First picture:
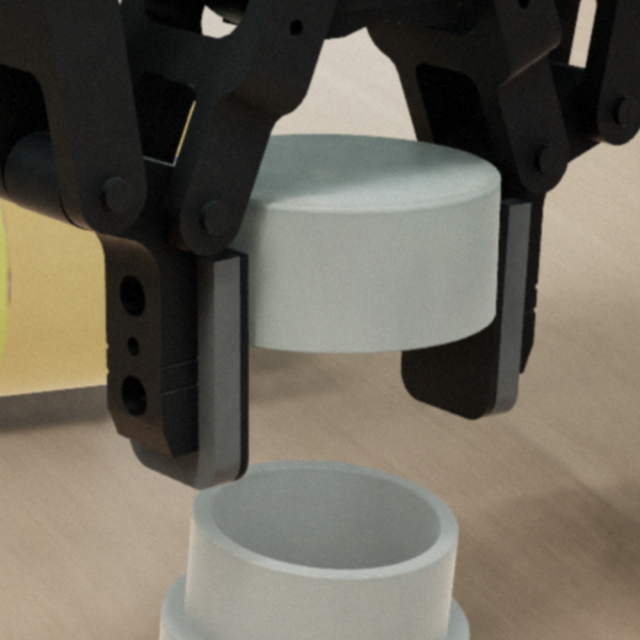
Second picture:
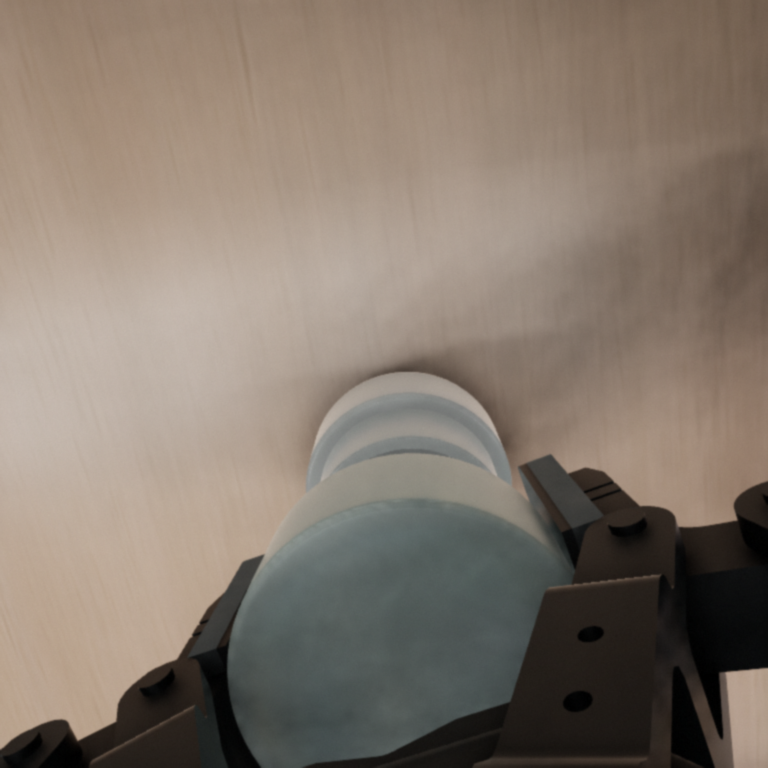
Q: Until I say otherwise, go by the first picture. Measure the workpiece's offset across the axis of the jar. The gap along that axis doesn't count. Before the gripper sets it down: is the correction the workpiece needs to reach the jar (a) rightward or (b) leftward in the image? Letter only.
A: a
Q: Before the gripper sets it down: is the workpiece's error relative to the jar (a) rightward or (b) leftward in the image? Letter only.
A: b
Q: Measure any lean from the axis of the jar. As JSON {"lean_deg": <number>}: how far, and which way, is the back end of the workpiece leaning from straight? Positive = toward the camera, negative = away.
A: {"lean_deg": -6}
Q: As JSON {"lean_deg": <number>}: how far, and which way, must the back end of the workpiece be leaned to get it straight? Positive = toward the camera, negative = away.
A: {"lean_deg": 6}
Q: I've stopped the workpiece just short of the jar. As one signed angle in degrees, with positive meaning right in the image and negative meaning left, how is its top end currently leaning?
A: -4°
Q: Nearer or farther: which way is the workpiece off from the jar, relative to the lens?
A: Farther
